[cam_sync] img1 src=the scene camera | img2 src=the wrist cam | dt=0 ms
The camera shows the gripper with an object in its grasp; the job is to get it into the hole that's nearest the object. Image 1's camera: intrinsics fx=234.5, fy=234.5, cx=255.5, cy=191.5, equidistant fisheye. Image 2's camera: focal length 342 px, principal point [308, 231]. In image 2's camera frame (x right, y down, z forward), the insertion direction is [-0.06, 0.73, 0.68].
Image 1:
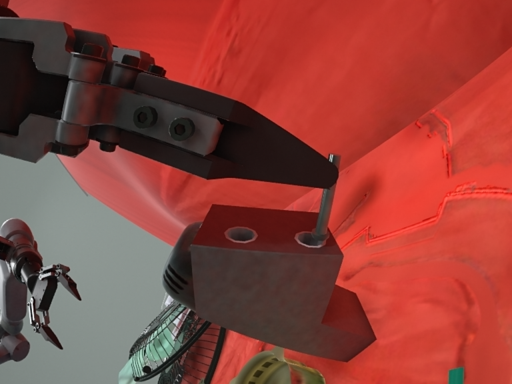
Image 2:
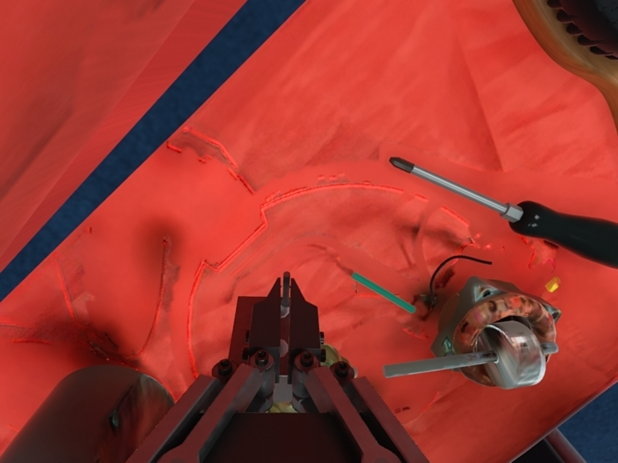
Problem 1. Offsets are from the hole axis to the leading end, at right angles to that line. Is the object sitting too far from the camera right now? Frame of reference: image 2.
Yes
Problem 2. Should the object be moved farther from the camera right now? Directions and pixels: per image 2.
No
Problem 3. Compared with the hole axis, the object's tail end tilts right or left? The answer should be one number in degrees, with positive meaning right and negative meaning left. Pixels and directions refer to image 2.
1
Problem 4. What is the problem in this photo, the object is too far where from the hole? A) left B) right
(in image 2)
B
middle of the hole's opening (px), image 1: [310, 239]
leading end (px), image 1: [319, 238]
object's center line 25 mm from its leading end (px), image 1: [333, 166]
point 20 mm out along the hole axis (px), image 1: [320, 185]
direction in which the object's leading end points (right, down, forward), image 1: [-0.08, 0.94, 0.33]
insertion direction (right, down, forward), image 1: [-0.08, 0.95, 0.31]
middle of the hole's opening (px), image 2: [279, 309]
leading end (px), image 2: [285, 304]
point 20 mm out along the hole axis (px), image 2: [279, 289]
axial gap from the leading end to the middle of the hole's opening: 2.3 mm
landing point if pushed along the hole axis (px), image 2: [285, 307]
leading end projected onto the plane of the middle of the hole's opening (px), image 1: [318, 244]
